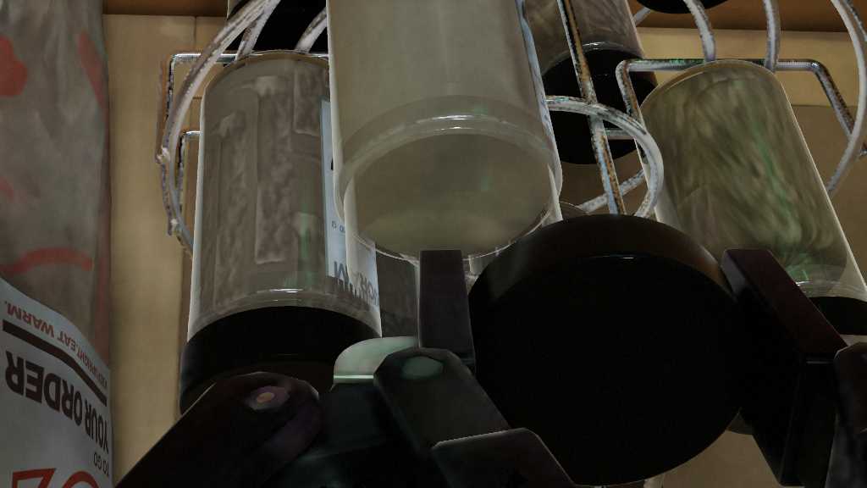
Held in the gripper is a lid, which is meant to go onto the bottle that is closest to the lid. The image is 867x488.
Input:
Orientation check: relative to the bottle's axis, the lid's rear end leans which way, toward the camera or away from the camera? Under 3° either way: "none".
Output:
toward
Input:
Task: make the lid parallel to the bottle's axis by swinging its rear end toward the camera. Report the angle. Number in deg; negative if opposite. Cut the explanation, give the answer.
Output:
-24
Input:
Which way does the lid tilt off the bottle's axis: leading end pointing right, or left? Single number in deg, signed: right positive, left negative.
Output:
1
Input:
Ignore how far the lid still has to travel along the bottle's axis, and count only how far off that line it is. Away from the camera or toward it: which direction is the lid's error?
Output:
Toward the camera.
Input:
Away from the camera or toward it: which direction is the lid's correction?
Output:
Away from the camera.
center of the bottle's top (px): (450, 201)
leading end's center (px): (596, 333)
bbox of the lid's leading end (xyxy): [458, 212, 734, 439]
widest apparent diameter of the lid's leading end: 278 px
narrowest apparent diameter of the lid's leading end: 223 px
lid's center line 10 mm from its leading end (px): (605, 371)
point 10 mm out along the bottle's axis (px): (456, 244)
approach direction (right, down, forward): [-0.10, -0.80, 0.59]
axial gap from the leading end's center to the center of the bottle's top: 34.0 mm
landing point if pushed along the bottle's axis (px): (560, 175)
